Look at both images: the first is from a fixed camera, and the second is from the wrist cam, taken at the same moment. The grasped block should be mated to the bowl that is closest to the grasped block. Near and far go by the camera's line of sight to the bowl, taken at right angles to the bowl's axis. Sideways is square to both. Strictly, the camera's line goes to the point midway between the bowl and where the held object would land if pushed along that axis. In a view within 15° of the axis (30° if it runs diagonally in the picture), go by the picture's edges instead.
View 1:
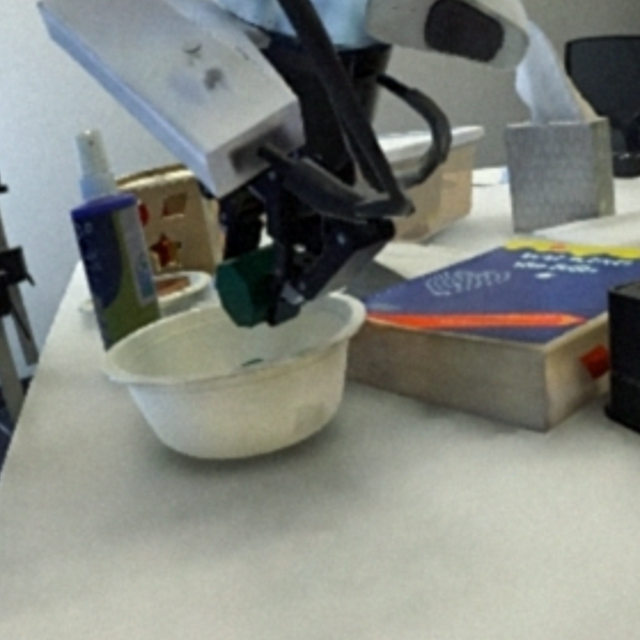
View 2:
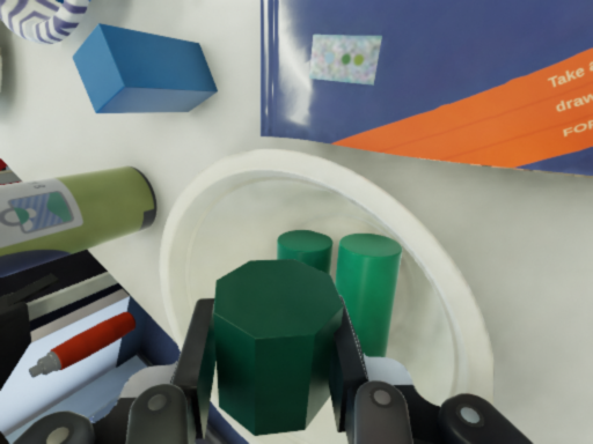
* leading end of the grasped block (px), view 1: x=272, y=314
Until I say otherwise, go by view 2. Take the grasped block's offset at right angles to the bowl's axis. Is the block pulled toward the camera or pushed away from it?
pulled
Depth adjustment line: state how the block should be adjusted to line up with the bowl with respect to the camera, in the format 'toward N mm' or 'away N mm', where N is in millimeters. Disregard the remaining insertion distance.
away 24.6 mm
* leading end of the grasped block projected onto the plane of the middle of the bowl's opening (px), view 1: x=273, y=322
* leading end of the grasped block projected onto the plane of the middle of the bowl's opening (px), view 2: x=314, y=305
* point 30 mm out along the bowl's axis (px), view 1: x=221, y=280
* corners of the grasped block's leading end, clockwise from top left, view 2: x=290, y=256, x=335, y=276, x=324, y=362, x=285, y=339
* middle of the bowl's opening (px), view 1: x=231, y=330
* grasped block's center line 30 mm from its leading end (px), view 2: x=253, y=361
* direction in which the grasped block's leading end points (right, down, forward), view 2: [0.59, -0.32, 0.74]
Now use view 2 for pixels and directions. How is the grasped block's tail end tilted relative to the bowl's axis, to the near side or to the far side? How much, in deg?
far side, 6°
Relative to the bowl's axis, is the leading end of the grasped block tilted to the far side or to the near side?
near side
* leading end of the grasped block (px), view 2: x=307, y=311
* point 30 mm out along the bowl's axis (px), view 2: x=235, y=382
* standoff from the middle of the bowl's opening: 4.9 mm
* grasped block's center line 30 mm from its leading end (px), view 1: x=257, y=265
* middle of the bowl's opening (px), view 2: x=282, y=336
